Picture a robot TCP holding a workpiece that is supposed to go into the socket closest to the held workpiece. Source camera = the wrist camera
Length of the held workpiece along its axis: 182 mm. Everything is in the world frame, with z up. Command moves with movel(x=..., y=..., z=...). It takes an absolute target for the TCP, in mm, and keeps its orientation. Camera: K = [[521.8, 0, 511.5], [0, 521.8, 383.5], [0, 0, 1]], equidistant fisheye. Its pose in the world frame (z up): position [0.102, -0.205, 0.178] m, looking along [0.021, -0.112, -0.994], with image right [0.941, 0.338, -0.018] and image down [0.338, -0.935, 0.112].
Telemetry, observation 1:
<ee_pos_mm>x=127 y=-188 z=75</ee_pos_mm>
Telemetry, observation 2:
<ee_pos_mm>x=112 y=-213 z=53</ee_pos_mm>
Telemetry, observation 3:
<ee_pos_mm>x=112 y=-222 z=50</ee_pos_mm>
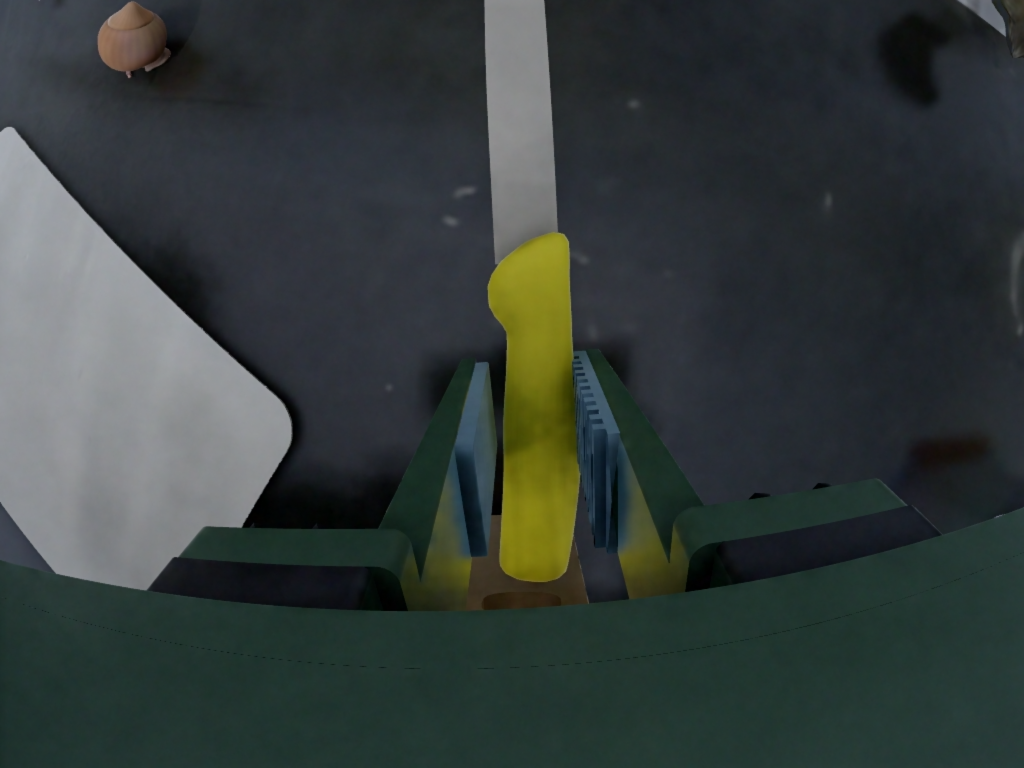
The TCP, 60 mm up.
movel(x=112, y=-222, z=110)
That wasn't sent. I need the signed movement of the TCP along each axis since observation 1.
x=-15 y=-34 z=-25
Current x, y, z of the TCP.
x=112 y=-222 z=50
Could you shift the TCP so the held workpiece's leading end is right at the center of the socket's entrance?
movel(x=111, y=-232, z=50)
